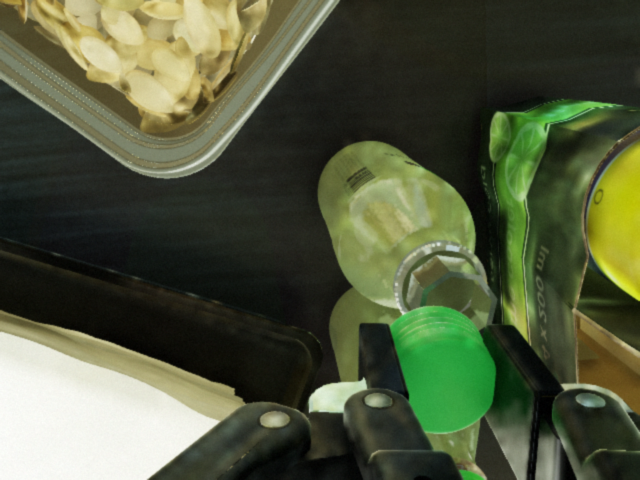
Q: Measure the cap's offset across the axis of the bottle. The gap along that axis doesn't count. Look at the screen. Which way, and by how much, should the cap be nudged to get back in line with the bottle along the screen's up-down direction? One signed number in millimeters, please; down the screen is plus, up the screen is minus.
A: -9.8 mm
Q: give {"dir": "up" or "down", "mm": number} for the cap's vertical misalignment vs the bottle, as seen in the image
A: {"dir": "down", "mm": 9.8}
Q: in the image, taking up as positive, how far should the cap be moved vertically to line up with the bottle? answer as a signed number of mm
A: +9.8 mm
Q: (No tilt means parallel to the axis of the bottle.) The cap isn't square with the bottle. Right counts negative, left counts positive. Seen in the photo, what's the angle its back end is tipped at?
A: 2.9°
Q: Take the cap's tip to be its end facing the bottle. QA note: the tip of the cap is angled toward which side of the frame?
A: Right
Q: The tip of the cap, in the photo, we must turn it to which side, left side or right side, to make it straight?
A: left
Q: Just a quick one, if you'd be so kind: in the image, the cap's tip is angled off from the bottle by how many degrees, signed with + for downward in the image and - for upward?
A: -2.9°
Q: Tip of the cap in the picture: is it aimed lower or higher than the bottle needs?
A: higher
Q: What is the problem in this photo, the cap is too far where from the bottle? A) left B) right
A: A
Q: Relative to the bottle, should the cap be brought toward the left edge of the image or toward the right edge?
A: It should be brought toward the right edge.
